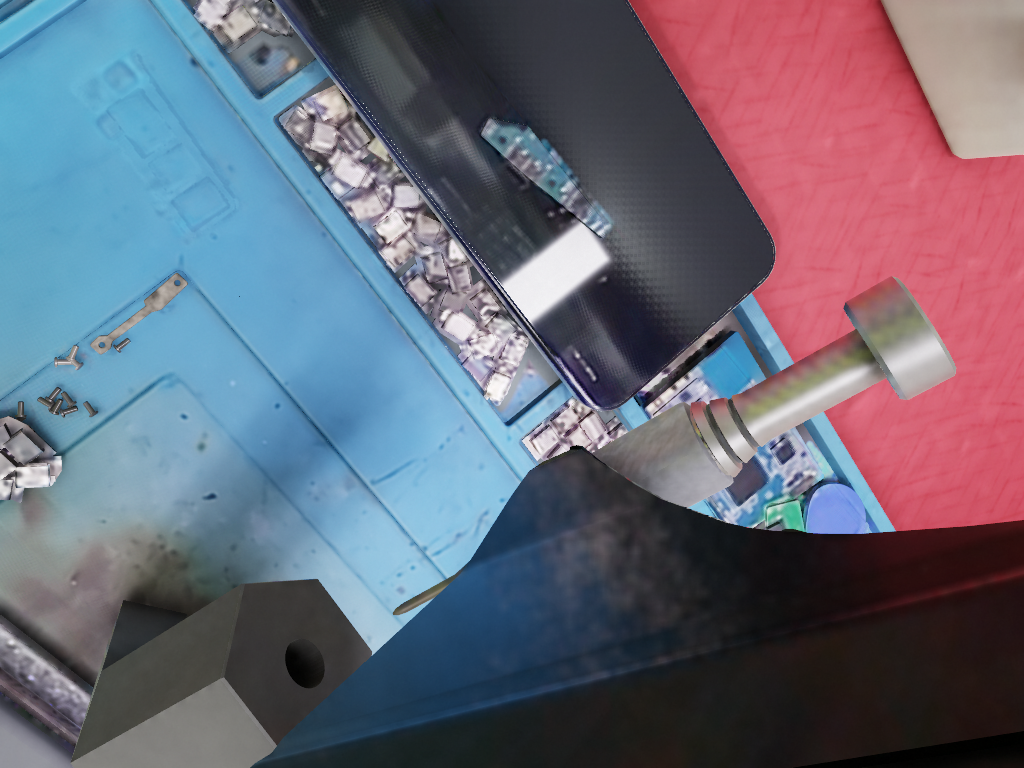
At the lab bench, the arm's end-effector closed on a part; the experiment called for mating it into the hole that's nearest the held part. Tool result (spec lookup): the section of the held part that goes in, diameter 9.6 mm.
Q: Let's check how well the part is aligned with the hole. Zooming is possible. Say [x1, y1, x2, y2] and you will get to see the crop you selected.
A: [260, 490, 490, 720]
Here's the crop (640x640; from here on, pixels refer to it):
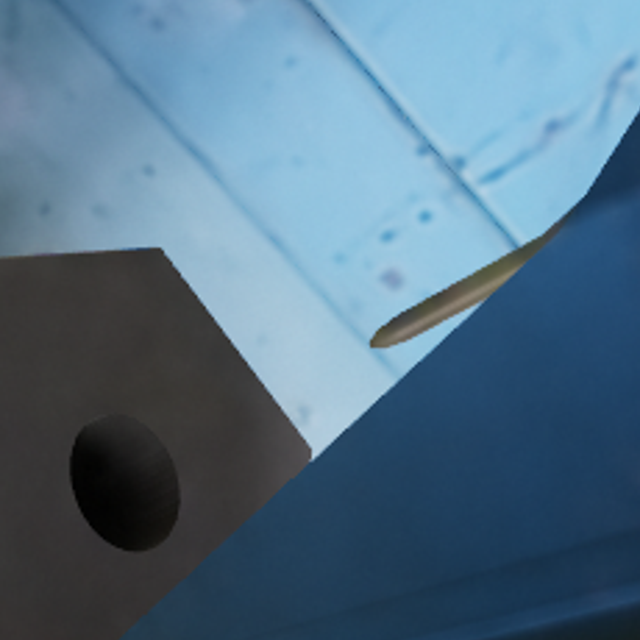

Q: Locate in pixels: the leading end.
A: (371, 344)

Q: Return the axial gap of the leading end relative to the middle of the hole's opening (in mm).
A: 21 mm

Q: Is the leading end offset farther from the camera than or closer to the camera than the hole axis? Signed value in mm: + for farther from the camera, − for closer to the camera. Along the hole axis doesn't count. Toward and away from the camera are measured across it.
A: 5

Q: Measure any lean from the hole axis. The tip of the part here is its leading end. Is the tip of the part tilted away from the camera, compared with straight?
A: No

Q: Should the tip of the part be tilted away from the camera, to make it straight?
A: Yes

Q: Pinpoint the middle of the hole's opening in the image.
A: (126, 481)

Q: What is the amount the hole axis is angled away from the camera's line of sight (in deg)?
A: 46°

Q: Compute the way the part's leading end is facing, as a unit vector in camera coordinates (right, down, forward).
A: [-0.80, 0.50, 0.33]

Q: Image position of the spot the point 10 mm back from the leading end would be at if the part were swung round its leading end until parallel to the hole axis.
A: (474, 289)

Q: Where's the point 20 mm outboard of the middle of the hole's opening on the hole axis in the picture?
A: (319, 377)

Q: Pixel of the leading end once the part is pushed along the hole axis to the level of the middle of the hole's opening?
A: (167, 455)
